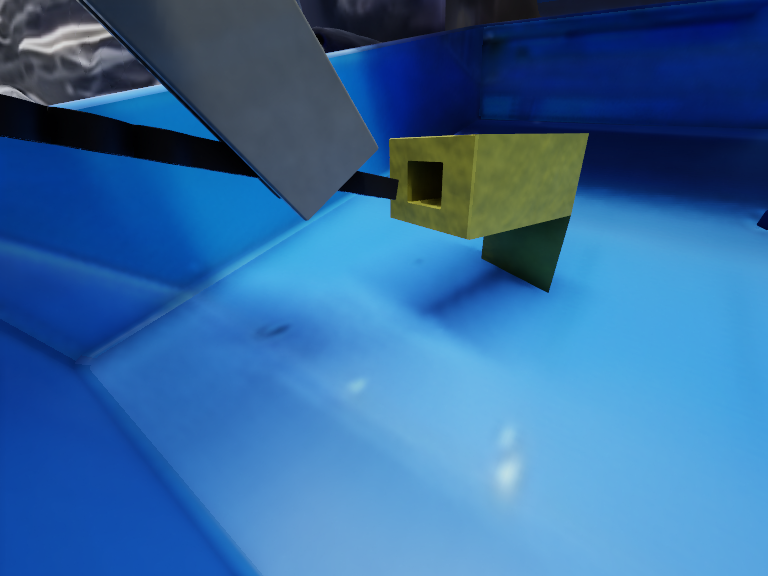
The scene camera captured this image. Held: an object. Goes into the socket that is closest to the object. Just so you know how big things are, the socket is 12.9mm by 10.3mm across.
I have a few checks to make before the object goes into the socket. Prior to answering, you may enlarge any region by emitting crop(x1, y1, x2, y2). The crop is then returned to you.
crop(340, 90, 510, 260)
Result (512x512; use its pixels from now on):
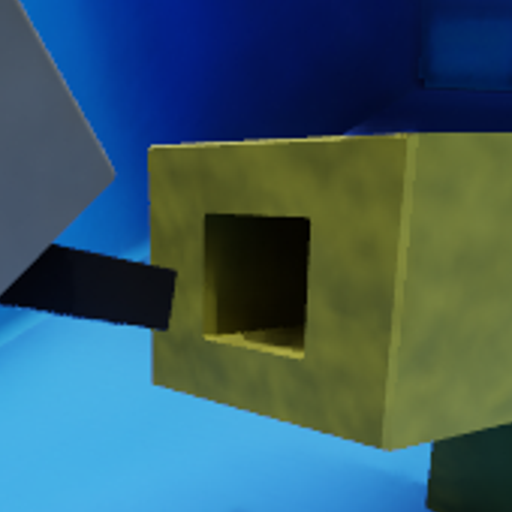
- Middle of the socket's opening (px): (252, 283)
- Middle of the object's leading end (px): (146, 298)
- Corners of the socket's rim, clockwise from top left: (203, 212), (311, 217), (304, 359), (202, 338)
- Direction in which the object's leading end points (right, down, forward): [0.81, -0.03, 0.59]
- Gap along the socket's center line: 0.006 m
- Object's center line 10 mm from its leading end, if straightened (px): (40, 310)
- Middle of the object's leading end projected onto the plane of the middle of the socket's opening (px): (201, 292)
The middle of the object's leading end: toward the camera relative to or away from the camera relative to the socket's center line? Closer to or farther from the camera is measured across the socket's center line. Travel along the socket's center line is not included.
Away
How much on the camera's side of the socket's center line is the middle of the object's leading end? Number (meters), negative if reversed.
-0.007
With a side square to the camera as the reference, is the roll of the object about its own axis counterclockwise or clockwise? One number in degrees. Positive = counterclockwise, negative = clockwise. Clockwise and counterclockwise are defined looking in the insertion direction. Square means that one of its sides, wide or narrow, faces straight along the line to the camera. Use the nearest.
3
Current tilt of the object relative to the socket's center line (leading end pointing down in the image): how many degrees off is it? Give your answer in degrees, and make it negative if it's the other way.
13
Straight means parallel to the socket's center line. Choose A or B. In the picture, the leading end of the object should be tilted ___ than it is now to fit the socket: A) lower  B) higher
B
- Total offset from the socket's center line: 0.007 m
